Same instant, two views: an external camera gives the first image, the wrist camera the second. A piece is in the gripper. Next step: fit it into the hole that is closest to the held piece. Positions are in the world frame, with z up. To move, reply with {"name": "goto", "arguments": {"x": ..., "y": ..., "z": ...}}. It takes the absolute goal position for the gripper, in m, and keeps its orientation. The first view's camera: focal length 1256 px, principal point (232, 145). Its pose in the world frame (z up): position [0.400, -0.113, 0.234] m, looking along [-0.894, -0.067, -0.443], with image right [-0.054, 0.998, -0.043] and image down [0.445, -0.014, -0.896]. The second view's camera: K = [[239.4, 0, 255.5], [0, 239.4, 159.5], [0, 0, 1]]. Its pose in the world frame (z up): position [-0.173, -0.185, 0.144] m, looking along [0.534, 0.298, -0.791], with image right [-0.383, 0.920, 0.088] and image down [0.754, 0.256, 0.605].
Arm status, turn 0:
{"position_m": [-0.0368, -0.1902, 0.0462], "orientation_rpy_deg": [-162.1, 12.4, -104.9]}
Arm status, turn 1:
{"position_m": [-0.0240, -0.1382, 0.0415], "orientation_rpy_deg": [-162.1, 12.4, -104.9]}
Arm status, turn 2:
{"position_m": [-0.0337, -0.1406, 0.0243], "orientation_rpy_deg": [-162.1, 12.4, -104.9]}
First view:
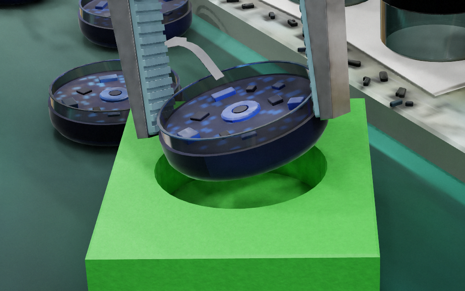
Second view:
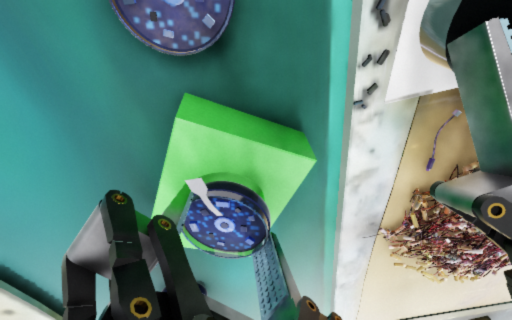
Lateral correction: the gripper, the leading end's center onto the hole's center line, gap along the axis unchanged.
{"name": "goto", "arguments": {"x": -0.0304, "y": -0.1445, "z": 0.0243}}
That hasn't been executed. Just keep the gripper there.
{"name": "goto", "arguments": {"x": -0.0337, "y": -0.1406, "z": 0.0243}}
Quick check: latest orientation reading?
[-162.1, 12.4, -104.9]
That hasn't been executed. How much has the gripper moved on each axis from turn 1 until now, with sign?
[-0.0097, -0.0024, -0.0172]
